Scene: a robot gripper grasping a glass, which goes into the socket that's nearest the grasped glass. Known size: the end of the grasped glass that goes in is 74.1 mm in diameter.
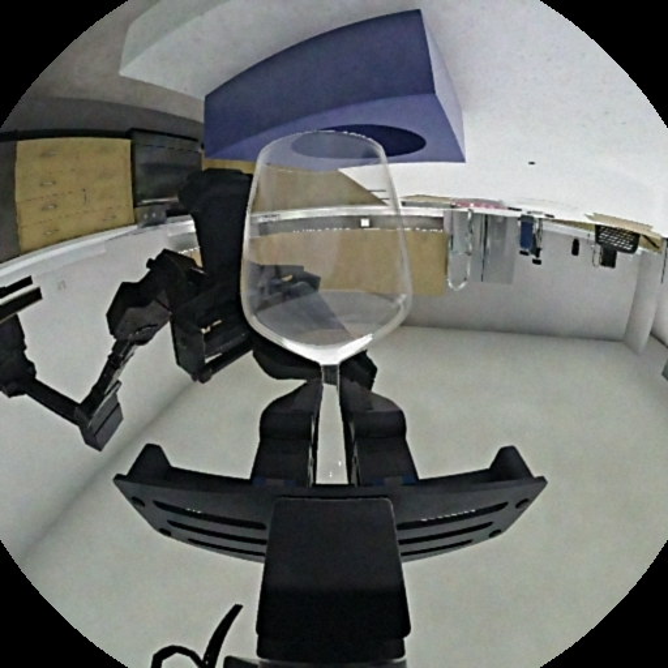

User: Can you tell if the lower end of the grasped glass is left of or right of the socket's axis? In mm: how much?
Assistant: left, 20.3 mm
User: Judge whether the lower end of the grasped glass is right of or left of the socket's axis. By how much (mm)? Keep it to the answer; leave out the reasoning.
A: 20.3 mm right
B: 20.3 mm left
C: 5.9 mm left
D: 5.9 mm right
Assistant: B
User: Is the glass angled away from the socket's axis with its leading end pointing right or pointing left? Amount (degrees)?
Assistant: 0°
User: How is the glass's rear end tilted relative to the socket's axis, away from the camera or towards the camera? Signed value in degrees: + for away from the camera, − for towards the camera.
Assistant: -6
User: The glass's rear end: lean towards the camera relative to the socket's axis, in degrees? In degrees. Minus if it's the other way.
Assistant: 6
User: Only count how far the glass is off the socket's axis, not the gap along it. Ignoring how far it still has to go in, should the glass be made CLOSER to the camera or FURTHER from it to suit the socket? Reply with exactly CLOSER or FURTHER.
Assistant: FURTHER
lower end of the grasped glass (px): (320, 154)
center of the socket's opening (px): (358, 145)
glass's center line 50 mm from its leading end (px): (325, 248)
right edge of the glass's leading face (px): (383, 153)
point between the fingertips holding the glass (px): (329, 379)
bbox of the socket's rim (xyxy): [291, 124, 426, 158]
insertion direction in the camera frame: [-0.05, -0.91, -0.41]
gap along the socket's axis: 9.2 mm
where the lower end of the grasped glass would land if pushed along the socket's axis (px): (320, 138)
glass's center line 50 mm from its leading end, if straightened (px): (325, 248)
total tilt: 6°
